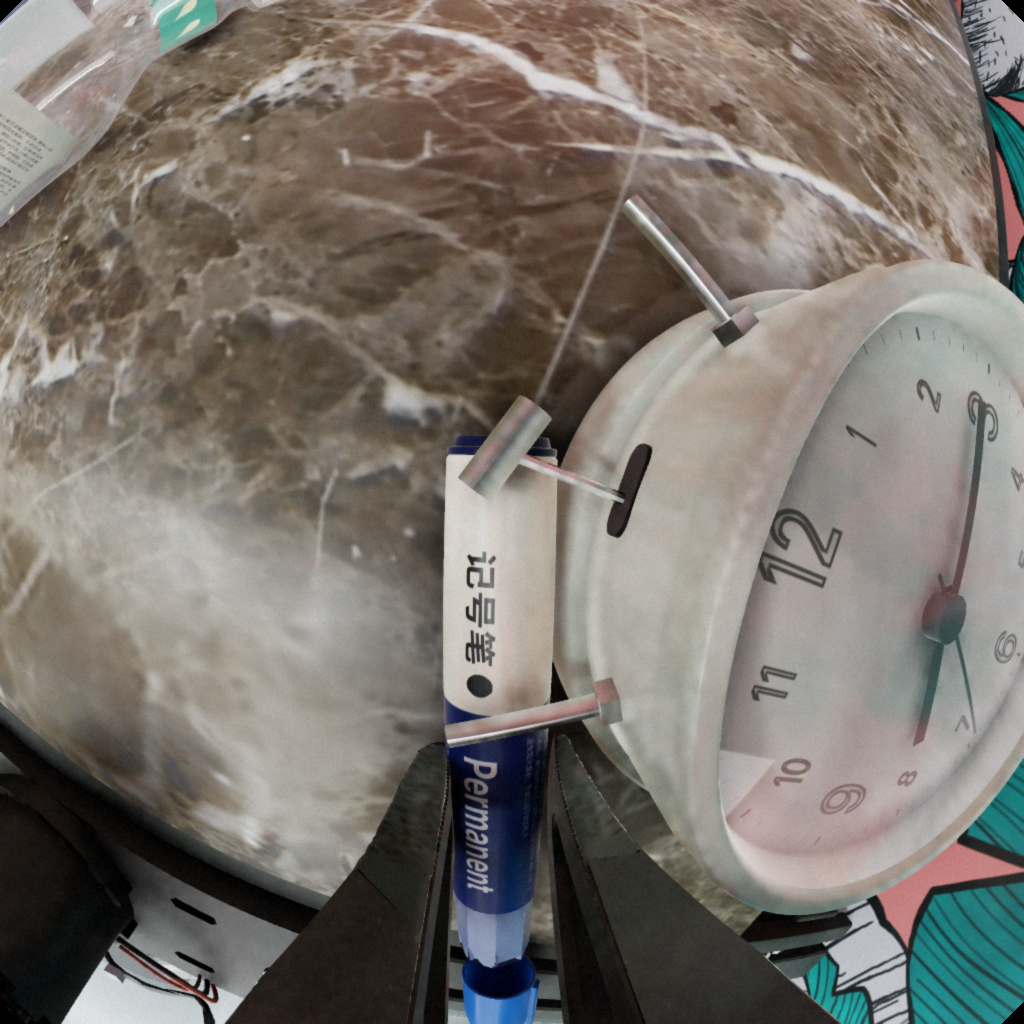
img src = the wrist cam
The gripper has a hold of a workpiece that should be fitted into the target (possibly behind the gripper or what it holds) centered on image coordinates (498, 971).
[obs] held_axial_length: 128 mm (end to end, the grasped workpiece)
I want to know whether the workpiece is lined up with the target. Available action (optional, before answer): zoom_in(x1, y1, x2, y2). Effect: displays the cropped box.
zoom_in(330, 724, 630, 1024)
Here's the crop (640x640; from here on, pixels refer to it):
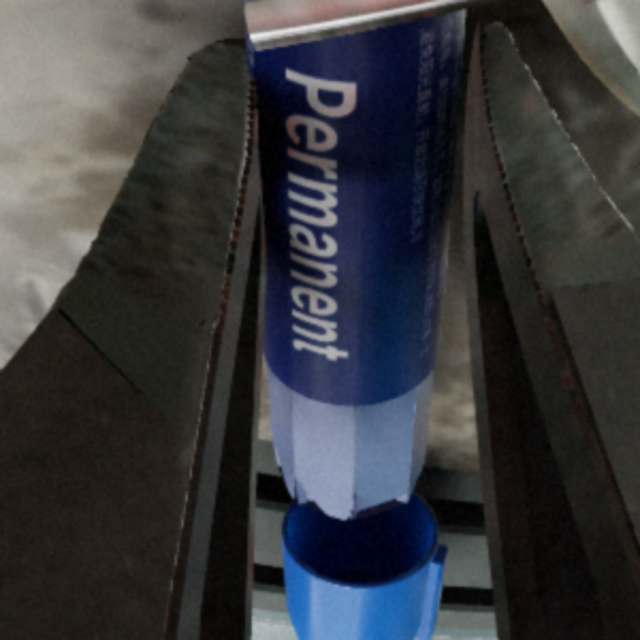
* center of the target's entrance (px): (360, 528)
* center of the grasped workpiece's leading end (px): (350, 465)
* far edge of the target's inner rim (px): (362, 477)
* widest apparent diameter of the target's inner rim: 145 px
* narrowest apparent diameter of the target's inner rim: 104 px
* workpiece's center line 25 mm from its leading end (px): (351, 355)
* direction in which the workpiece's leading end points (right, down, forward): [-0.03, 0.99, 0.12]
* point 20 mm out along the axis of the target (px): (364, 450)
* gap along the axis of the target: 14 mm
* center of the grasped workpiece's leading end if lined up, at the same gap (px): (363, 474)

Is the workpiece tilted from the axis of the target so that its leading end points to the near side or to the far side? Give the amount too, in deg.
3 degrees to the far side

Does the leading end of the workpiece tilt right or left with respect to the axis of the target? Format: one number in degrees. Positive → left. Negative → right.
-1

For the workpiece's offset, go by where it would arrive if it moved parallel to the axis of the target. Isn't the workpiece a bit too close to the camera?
No

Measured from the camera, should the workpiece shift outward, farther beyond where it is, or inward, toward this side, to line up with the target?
Inward

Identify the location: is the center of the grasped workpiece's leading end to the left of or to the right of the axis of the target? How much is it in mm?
2 mm left

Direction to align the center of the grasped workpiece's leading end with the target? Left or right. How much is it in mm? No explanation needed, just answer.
2 mm right
